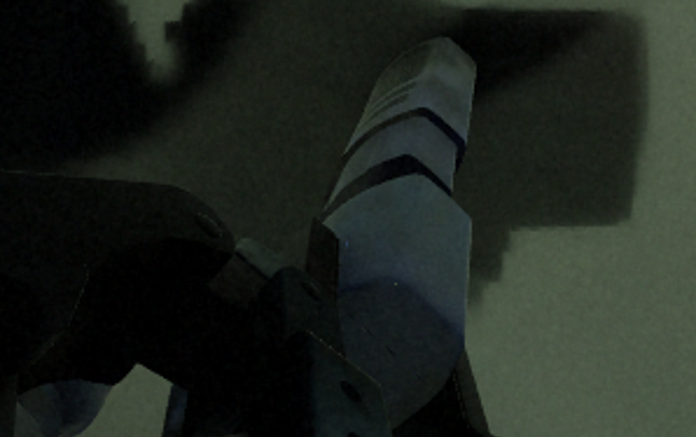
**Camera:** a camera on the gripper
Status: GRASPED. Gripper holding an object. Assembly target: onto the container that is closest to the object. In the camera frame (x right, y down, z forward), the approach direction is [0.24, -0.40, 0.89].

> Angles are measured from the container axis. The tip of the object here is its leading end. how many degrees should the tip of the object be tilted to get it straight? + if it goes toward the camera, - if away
+2°
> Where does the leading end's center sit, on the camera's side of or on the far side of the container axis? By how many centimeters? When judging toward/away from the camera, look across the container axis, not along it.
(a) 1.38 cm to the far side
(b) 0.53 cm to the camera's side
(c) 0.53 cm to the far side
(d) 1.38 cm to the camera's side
b
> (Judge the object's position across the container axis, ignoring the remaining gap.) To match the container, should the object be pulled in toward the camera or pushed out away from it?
Pushed out
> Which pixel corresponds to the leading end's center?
[378, 255]
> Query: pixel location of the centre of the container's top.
[379, 219]
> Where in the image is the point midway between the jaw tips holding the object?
[357, 315]
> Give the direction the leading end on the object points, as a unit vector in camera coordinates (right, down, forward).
[0.23, -0.37, 0.90]
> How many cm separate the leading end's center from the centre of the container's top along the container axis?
2.47 cm
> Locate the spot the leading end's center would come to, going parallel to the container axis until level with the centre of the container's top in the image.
[393, 205]
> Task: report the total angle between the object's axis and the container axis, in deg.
2
